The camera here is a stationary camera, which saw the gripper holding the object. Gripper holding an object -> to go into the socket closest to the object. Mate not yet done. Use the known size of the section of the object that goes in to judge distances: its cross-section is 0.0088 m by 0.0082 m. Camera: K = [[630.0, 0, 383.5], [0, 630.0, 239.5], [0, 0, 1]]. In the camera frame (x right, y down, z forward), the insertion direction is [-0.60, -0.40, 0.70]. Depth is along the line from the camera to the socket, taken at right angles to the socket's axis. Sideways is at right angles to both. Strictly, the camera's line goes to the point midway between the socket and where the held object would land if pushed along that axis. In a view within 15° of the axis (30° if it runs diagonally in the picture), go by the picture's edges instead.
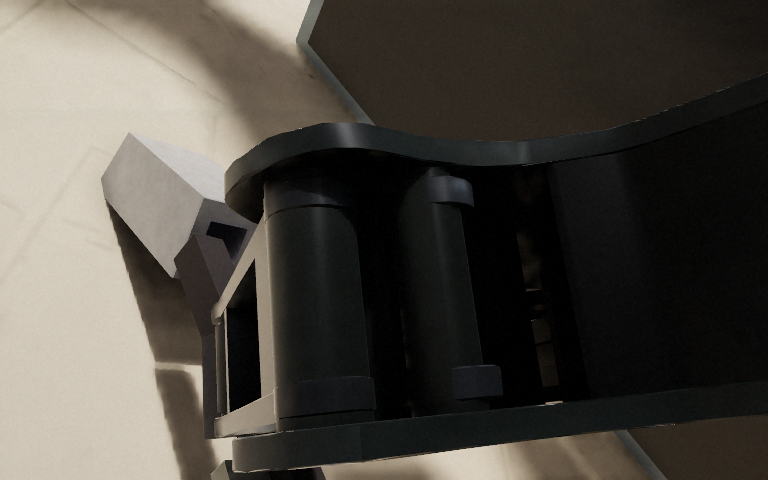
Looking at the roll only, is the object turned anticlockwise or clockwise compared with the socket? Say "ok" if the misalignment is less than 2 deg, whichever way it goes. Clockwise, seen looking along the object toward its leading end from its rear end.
Clockwise
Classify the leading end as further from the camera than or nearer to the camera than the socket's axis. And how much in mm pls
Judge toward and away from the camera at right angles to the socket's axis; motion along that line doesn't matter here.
Nearer, 6 mm
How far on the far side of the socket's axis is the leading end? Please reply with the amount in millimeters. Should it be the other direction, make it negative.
-6
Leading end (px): [198, 248]
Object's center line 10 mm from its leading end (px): [210, 281]
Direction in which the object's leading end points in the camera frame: [-0.43, -0.70, 0.57]
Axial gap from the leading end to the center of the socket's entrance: 3 mm
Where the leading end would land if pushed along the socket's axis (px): [193, 243]
